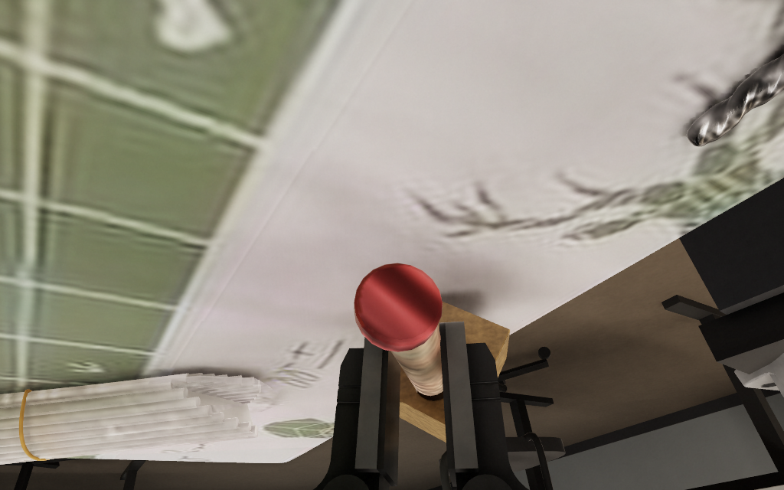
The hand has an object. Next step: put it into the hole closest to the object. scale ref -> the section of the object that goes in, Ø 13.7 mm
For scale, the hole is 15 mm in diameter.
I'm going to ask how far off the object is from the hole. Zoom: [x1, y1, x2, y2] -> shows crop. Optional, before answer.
[360, 270, 490, 400]
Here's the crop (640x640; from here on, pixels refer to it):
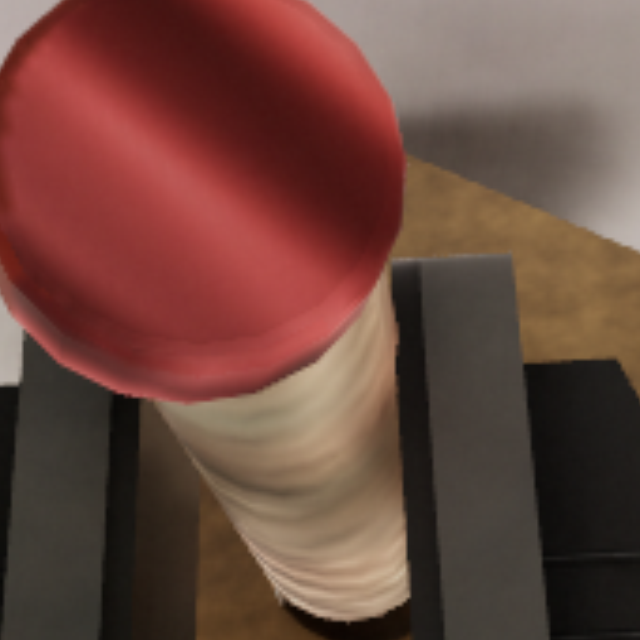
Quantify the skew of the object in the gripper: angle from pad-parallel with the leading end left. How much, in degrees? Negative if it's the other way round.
0
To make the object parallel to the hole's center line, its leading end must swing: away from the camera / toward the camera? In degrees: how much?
toward, 8°
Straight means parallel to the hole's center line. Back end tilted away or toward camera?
toward
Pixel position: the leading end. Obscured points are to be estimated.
(347, 525)
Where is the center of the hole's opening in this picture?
(362, 545)
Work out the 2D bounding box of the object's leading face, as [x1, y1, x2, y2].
[254, 430, 442, 623]
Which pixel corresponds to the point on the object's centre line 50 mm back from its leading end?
(275, 352)
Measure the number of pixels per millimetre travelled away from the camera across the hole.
13.1
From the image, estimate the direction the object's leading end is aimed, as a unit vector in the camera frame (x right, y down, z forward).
[0.15, 0.44, 0.89]
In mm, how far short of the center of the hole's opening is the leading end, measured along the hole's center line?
6.6 mm
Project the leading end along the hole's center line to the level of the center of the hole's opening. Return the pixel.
(354, 554)
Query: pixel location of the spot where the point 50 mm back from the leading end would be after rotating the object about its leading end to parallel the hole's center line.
(275, 228)
